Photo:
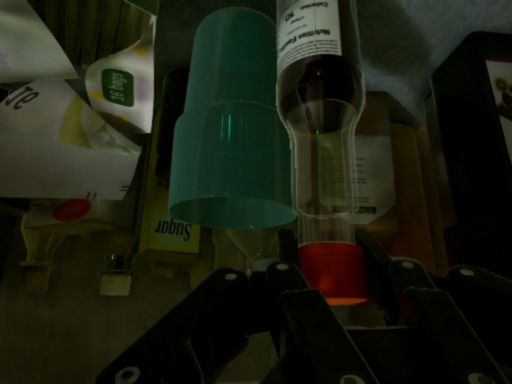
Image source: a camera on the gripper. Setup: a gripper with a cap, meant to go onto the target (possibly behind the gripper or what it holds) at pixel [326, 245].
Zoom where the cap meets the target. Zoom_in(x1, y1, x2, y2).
zoom_in(270, 210, 380, 320)
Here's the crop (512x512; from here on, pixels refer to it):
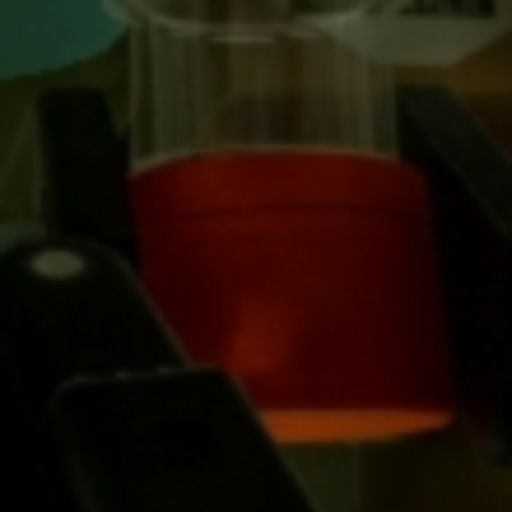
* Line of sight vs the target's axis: 81 degrees
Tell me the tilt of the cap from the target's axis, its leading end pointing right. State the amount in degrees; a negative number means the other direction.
-3
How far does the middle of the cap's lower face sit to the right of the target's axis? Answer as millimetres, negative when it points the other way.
-0.4
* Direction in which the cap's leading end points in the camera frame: [-0.01, -0.92, 0.40]
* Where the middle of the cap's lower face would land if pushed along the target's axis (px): (258, 166)
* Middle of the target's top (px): (263, 166)
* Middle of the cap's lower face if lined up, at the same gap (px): (264, 191)
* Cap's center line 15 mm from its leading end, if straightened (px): (267, 347)
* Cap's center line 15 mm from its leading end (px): (274, 345)
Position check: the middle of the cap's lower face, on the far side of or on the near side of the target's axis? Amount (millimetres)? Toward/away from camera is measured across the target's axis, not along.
Hard to tell from this view: somewhere between 6.0 mm to the near side and 7.0 mm to the far side. I'd look again from closer, or from another side.
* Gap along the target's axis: 2.4 mm
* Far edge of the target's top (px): (263, 185)
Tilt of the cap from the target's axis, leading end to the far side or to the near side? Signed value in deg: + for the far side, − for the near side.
5
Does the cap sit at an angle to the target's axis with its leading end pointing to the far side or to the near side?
Far side
